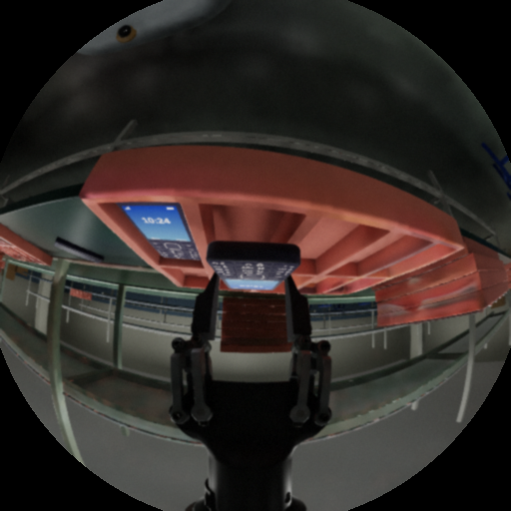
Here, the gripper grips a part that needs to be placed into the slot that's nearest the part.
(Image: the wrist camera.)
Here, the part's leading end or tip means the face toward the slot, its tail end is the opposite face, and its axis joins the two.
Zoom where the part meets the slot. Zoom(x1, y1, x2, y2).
zoom(110, 90, 380, 360)
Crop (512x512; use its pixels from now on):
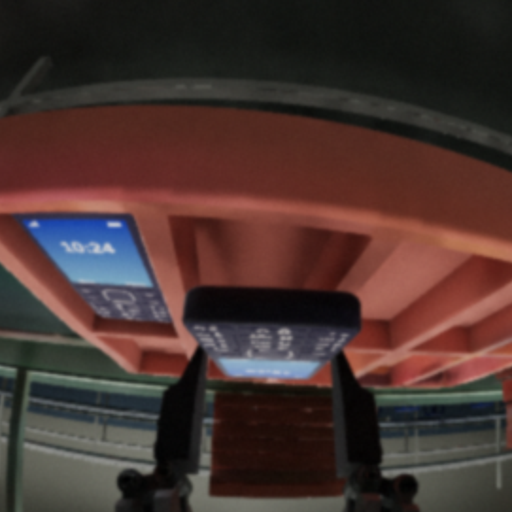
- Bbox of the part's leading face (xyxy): [190, 280, 357, 359]

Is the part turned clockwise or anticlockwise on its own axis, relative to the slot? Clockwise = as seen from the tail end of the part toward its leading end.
Anticlockwise

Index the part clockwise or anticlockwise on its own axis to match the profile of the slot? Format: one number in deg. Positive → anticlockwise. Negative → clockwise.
-6
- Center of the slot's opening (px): [253, 305]

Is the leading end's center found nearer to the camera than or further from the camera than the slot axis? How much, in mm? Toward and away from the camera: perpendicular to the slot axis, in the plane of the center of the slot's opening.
Unclear from this view: probably between 2.0 mm nearer and 9.0 mm further. I'd look again from closer, or from another side.

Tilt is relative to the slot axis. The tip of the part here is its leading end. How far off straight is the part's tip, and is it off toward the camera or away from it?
3°, toward the camera

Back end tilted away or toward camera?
away
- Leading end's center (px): [270, 334]
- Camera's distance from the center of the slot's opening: 17.0 cm

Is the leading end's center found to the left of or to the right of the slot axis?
Right
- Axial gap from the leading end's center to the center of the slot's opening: 13.7 mm
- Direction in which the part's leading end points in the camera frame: [0.03, -0.95, 0.30]
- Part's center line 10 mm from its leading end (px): [269, 355]
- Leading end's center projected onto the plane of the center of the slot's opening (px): [271, 307]
